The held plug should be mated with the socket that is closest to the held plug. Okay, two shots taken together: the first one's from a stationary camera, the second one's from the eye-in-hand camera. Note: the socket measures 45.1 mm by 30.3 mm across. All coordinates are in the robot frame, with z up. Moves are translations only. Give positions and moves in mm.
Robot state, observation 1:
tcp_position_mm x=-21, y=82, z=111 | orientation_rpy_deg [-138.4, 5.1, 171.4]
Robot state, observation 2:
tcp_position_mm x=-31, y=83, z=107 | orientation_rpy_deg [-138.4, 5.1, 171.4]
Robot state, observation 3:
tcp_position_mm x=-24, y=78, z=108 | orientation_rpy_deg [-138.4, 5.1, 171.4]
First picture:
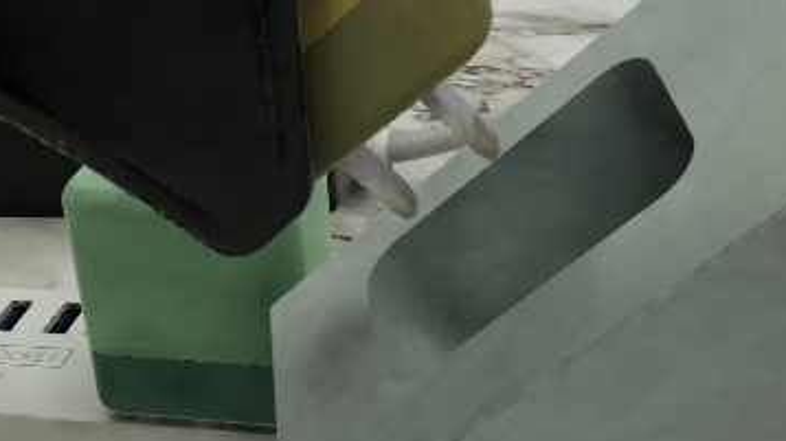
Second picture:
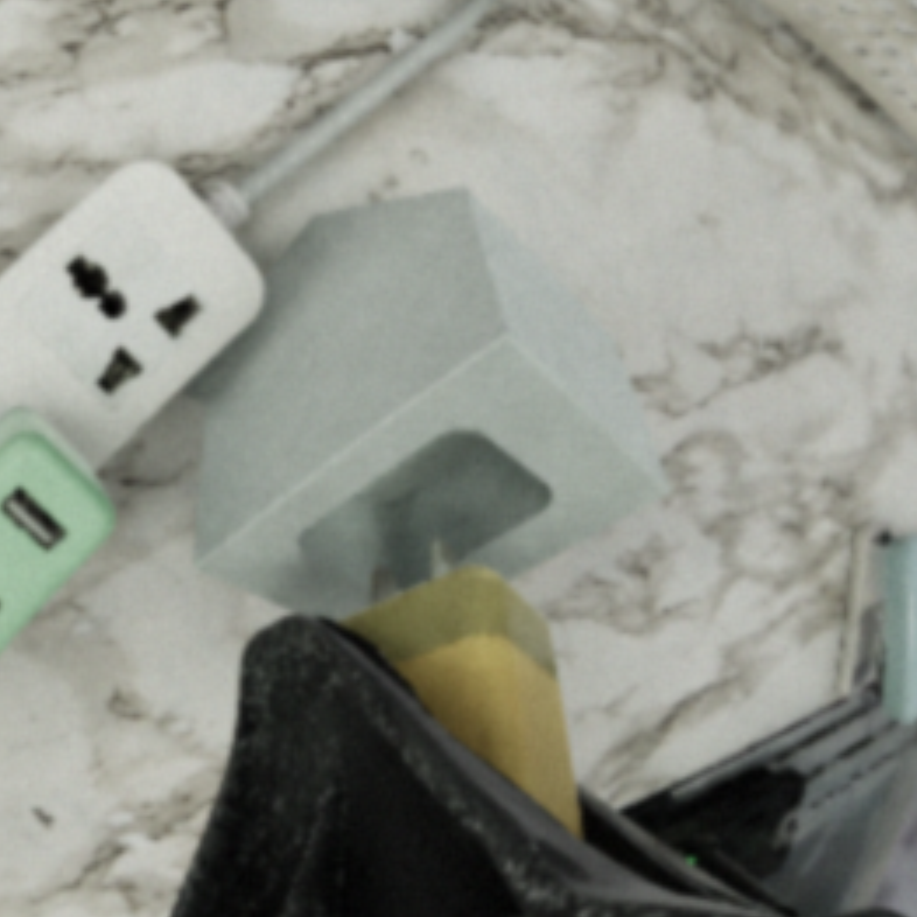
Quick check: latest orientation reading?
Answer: [-138.4, 5.1, 171.4]

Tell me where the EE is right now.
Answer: x=-24, y=78, z=108
